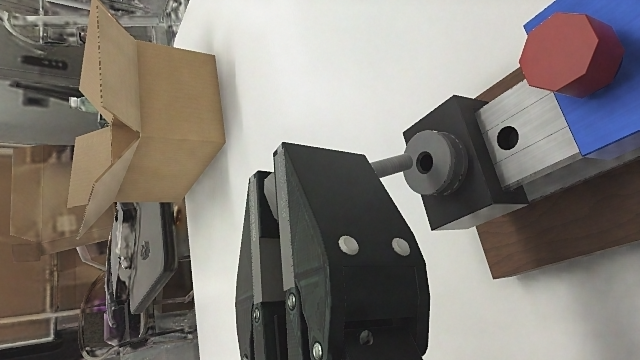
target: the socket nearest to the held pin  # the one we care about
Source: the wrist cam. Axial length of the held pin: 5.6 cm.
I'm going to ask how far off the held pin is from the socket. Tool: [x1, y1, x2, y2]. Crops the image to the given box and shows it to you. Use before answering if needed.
[350, 130, 450, 230]
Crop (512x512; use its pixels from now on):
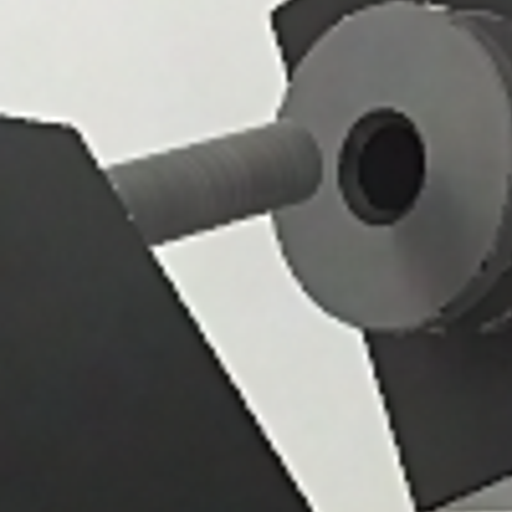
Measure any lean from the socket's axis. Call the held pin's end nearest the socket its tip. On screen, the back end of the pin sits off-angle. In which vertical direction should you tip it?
Up
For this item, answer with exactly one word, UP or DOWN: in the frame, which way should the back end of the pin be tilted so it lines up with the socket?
UP
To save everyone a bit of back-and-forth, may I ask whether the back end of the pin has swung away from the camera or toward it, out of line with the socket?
Toward
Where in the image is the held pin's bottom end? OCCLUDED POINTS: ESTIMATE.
(297, 159)
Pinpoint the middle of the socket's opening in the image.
(381, 167)
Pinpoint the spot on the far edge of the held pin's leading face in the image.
(265, 157)
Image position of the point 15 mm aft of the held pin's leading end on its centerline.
(147, 202)
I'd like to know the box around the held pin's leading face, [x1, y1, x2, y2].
[264, 117, 331, 201]
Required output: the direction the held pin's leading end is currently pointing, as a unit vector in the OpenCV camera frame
[0.78, -0.21, 0.59]
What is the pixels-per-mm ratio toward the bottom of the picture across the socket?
13.9
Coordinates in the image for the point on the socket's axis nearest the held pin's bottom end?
(294, 160)
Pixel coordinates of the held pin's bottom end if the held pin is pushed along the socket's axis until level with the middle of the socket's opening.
(384, 166)
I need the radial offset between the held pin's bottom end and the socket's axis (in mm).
0.4 mm
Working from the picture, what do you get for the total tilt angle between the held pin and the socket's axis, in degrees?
15 deg
